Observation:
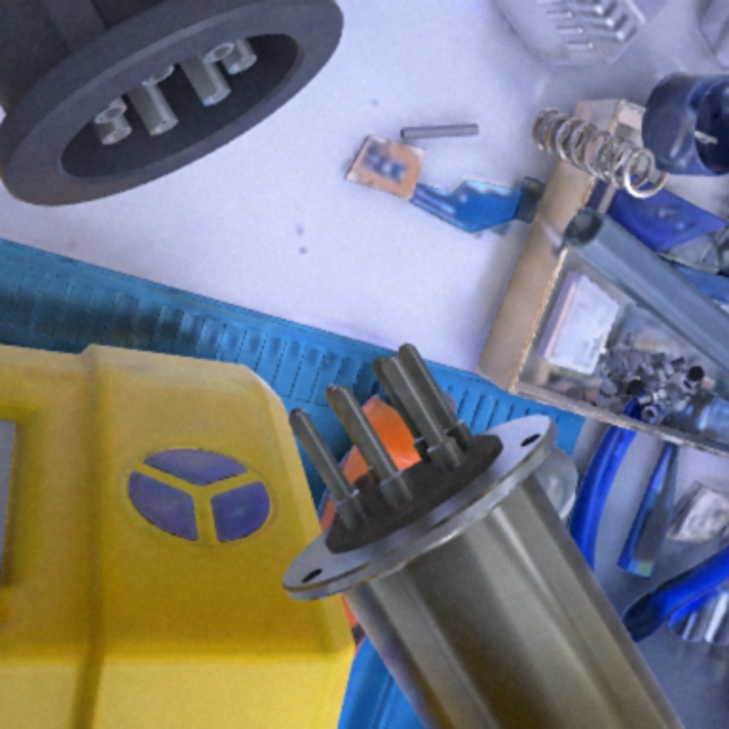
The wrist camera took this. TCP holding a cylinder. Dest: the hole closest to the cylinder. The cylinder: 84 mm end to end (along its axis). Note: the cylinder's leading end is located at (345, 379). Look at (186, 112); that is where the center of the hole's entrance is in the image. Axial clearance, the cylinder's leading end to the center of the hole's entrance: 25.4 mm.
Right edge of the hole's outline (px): (300, 50)
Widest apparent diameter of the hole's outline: 264 px
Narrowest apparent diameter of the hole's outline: 81 px
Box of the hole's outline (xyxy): [63, 36, 299, 181]
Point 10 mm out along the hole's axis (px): (249, 220)
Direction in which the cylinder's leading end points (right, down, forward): [-0.51, -0.86, -0.08]
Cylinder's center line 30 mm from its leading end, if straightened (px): (509, 655)
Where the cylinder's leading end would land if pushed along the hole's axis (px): (200, 133)

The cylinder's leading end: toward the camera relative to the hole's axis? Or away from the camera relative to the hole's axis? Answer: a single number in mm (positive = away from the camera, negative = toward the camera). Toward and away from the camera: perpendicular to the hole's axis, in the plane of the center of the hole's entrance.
7.4

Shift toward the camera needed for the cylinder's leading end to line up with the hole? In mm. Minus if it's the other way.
7.4

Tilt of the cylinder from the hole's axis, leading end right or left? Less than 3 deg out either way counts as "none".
none

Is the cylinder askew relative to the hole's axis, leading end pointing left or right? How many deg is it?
Left, 1 deg
